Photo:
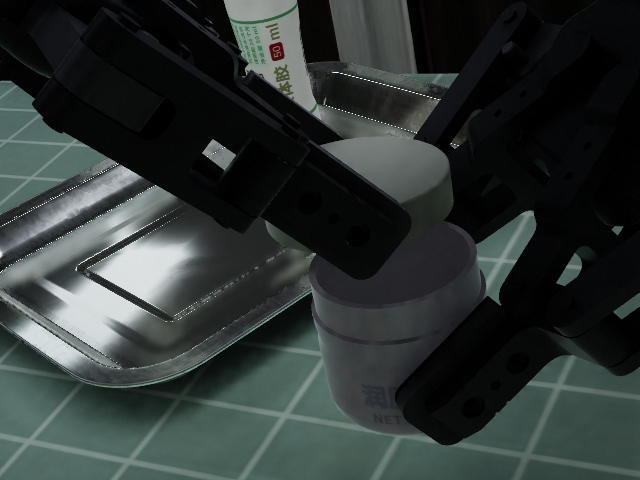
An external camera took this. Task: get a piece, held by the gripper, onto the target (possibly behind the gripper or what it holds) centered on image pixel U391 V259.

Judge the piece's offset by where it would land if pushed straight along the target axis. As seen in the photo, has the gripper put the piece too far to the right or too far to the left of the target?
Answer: It has put it too far to the left.
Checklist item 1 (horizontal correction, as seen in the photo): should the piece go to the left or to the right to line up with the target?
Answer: Right
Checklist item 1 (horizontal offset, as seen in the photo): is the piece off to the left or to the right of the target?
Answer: Left
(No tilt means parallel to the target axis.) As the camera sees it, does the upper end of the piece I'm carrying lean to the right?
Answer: Yes
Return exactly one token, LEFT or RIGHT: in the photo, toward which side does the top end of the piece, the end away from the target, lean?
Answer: RIGHT
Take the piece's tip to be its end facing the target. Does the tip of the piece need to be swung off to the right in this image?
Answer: Yes.
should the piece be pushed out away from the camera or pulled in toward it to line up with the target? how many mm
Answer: pulled in toward the camera, 22 mm
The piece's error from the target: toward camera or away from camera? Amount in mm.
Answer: Away from camera, 22 mm.
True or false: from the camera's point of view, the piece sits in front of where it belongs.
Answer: False
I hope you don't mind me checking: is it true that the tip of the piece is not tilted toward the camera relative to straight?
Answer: No
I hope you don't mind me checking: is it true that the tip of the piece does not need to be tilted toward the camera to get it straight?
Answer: Yes
